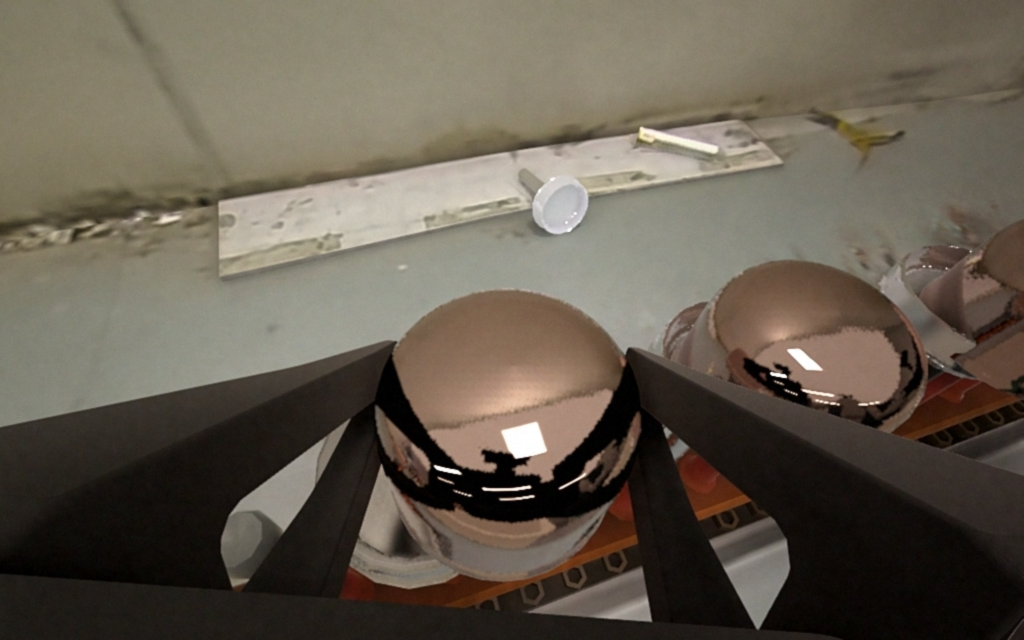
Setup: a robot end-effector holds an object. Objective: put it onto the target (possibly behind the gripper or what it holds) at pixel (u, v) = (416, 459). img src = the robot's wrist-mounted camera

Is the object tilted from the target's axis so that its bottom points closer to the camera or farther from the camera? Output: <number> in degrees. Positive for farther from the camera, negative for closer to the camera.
-1
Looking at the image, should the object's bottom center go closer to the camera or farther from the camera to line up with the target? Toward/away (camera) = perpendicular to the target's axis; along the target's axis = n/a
Farther
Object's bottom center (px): [502, 455]
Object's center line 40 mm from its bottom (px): [512, 375]
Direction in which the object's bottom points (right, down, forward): [-0.06, 0.61, 0.79]
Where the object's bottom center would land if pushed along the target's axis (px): [502, 461]
